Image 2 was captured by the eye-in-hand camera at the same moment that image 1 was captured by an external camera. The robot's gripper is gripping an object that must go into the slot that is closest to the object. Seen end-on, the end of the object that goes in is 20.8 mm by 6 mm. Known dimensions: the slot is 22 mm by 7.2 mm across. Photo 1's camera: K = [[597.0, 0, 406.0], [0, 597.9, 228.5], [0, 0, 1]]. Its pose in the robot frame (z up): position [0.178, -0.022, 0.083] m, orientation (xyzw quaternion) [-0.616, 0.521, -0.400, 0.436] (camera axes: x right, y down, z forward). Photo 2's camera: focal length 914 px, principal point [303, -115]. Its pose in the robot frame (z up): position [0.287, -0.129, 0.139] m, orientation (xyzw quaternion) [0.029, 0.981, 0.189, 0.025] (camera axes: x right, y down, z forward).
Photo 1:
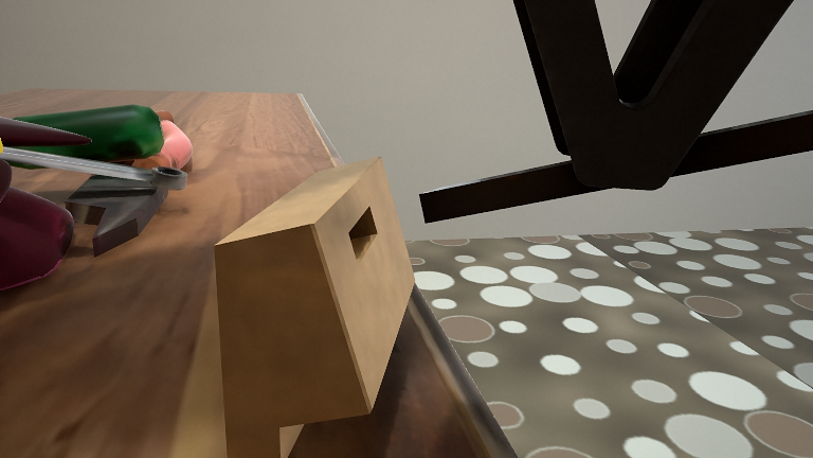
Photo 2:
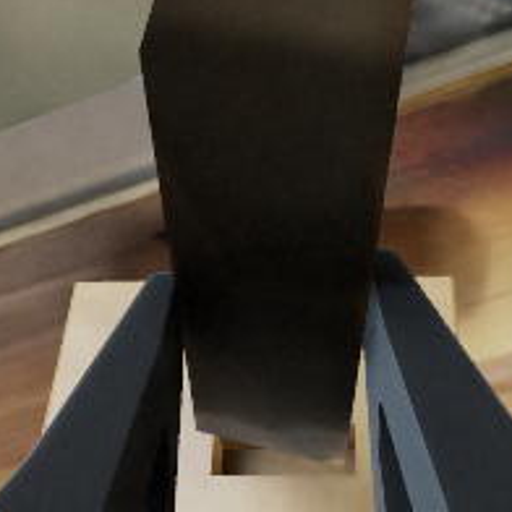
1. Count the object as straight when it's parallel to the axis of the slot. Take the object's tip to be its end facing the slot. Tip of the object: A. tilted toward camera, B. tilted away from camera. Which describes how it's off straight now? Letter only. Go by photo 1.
B
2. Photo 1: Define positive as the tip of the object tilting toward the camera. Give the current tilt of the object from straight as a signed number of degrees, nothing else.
-5
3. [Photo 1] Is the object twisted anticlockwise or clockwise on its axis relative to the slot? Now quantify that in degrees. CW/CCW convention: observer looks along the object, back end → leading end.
10° clockwise
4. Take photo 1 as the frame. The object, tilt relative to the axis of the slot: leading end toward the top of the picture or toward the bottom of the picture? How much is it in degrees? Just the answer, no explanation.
1° up
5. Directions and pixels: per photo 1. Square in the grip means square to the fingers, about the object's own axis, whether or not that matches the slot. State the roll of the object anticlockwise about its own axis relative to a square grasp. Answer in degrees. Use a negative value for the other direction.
-13
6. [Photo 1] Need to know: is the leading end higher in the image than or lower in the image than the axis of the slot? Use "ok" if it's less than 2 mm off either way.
higher
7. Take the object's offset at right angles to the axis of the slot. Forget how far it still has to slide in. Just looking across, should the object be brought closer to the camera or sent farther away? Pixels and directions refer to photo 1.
farther away
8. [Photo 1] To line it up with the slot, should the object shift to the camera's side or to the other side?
the other side
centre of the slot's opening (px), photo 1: [364, 233]
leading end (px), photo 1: [433, 203]
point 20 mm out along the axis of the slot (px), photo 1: [451, 214]
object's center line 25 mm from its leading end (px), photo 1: [551, 180]
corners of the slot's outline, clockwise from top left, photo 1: [369, 205], [377, 233], [358, 265], [348, 233]
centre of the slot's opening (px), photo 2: [283, 448]
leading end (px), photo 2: [274, 426]
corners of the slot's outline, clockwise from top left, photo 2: [214, 423], [354, 422], [355, 474], [209, 475]
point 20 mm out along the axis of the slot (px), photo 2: [270, 392]
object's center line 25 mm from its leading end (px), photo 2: [275, 343]
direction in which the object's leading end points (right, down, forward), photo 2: [-0.02, 0.78, 0.63]
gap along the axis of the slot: 1.69 cm
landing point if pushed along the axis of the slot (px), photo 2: [284, 472]
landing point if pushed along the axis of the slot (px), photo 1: [360, 220]
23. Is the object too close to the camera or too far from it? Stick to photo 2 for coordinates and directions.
Too close
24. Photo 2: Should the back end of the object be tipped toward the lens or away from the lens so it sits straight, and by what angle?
Away from the lens, 2°
